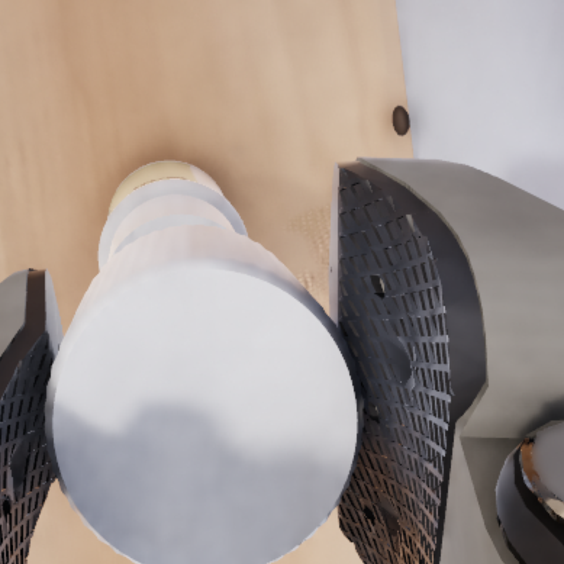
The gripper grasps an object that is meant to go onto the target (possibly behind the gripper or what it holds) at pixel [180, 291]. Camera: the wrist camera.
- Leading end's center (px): [194, 345]
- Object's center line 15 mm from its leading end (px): [200, 387]
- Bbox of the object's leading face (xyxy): [73, 224, 314, 467]
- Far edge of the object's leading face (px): [215, 465]
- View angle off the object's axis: 19.7 degrees
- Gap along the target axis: 32.8 mm
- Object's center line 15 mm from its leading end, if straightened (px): [203, 396]
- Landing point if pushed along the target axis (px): [181, 276]
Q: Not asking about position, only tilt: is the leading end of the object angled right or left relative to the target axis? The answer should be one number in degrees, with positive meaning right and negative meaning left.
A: 0.9
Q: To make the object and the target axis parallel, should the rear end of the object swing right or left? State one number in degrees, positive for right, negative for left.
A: 0.9
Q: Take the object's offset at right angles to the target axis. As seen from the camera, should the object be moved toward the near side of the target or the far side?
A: far
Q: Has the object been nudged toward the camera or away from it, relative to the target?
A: Toward it
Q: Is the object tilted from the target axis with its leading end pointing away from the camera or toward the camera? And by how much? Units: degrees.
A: 4.4 degrees away
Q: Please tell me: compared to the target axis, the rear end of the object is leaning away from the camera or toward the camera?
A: Toward
